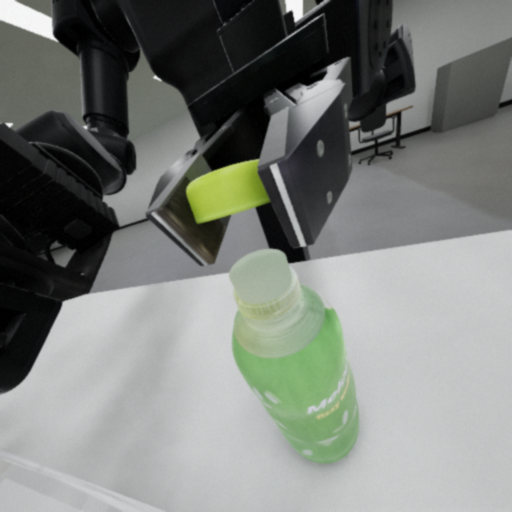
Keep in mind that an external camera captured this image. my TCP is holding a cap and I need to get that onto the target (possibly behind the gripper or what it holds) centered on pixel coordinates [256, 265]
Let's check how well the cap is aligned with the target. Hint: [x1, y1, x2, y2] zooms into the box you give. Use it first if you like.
[130, 130, 360, 360]
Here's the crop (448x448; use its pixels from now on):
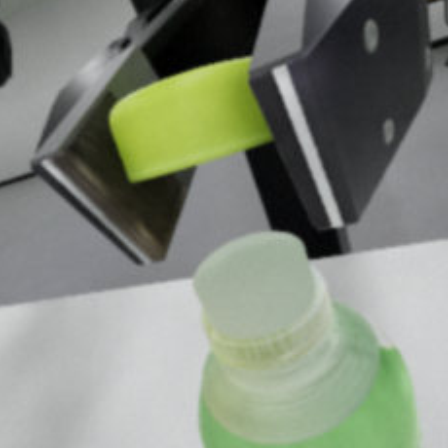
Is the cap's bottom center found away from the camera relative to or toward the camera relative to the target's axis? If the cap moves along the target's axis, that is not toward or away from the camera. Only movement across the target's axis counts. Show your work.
Bottom at [215, 155], target at [247, 263]
Gap along the axis ≈ 25.6 mm
Pushed straight on, it lands at [259, 269]
Its miss has a component of 10.8 px toward the camera
Scale that way ≈ 2.46 px/mm
Offset = 10.8 / 2.46 = 4.4 mm
So: Toward
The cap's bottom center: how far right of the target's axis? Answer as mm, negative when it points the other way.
+2.0
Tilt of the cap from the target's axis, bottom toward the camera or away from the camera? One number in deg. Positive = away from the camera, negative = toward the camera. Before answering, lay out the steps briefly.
If it were straight, the cap would be seen about 76° from end-on
It's seen about 88° from end-on
Its rear end leans 88 - 76 = 12° away from the camera, so its bottom points toward the camera
So: -12
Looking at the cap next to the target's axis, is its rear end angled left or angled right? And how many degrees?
4° right
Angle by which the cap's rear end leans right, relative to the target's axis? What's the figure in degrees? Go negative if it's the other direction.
+4
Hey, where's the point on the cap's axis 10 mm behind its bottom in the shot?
[197, 96]
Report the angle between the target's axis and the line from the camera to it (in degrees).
59
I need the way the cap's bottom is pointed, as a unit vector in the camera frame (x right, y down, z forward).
[0.28, 0.92, 0.29]
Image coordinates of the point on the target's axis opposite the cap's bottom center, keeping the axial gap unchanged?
[203, 154]
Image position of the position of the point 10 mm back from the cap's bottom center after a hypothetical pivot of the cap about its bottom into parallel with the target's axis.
[193, 97]
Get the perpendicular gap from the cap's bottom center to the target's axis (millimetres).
4.8
